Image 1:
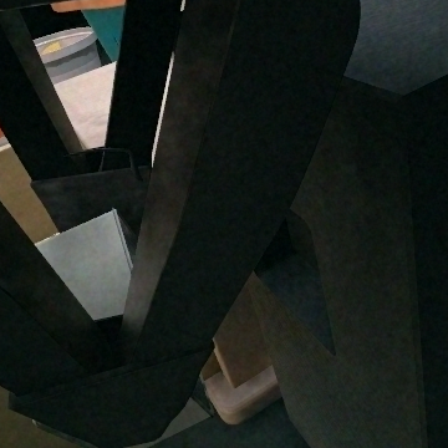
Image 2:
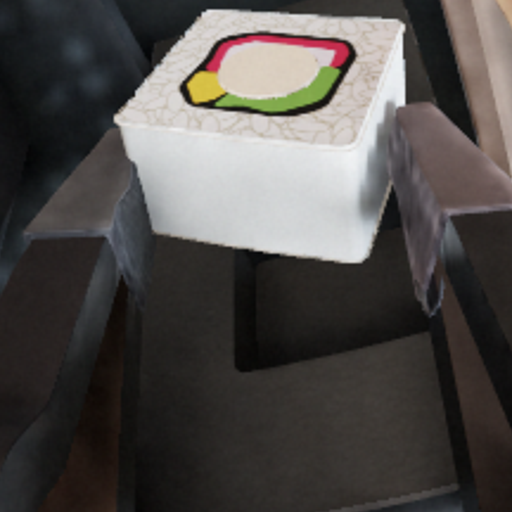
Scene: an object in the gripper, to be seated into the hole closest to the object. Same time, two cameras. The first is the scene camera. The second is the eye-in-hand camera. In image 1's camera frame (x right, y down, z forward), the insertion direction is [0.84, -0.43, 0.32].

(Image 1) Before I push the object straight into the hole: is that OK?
Not yet. Tilt the object's back end 4 degrees down in the image and 12 degrees toward the camera, pivoting on its leading end. Turn it 19 degrees counterclockwise, as seen from its back end. Then push it straight in.
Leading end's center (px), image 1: (166, 314)
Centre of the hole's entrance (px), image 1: (275, 253)
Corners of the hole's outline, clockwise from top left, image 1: (218, 154), (309, 223), (337, 360), (253, 273)
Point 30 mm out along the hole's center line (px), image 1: (155, 320)
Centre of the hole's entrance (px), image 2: (328, 273)
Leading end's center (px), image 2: (283, 177)
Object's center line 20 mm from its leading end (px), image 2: (269, 79)
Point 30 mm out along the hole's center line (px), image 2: (277, 167)
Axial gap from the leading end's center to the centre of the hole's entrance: 27.4 mm
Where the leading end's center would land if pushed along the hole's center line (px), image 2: (328, 273)
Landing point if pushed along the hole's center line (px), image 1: (275, 253)
